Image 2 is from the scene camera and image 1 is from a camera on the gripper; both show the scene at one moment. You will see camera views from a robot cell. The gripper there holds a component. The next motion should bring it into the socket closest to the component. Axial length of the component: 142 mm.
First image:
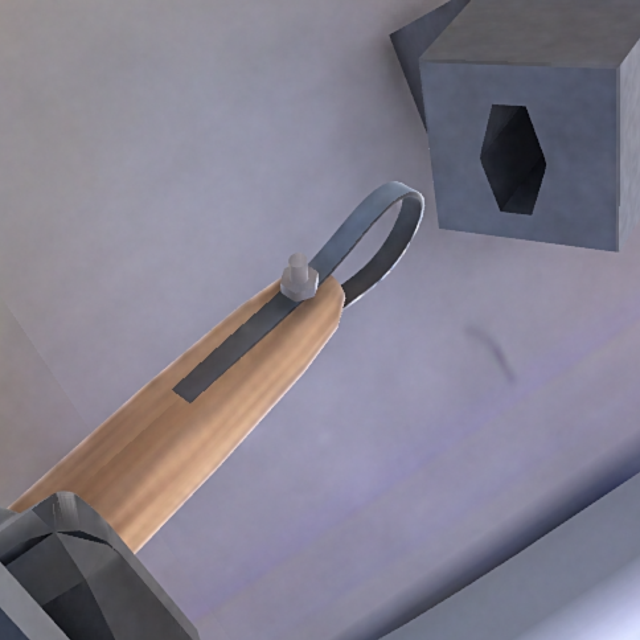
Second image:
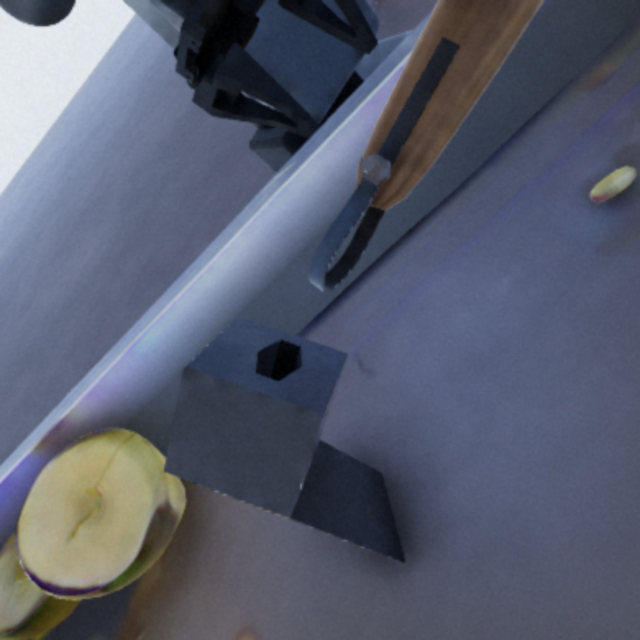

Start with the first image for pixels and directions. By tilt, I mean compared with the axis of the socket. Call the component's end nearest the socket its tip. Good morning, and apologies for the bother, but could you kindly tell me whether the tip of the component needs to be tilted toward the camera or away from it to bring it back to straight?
Away
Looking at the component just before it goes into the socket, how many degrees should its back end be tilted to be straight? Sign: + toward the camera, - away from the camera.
+14°
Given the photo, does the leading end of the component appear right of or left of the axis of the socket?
Left
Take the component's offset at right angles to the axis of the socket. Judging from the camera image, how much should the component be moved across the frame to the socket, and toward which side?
9.4 mm toward the right
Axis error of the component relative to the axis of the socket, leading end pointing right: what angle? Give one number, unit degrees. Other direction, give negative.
7
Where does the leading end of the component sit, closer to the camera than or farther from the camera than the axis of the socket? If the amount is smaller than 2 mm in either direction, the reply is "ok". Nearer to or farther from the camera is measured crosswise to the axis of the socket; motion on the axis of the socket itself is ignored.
Closer
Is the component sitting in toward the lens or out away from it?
in
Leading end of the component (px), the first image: (415, 200)
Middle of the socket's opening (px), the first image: (512, 161)
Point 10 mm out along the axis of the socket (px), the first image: (490, 191)
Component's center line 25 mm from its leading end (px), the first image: (320, 291)
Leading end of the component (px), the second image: (319, 287)
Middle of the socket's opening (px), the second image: (279, 358)
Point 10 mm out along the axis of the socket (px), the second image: (288, 326)
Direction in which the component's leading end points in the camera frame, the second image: [-0.50, 0.82, 0.28]
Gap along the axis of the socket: 25.7 mm
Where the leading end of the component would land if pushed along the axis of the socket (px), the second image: (293, 378)
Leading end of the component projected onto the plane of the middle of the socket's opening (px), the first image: (478, 122)
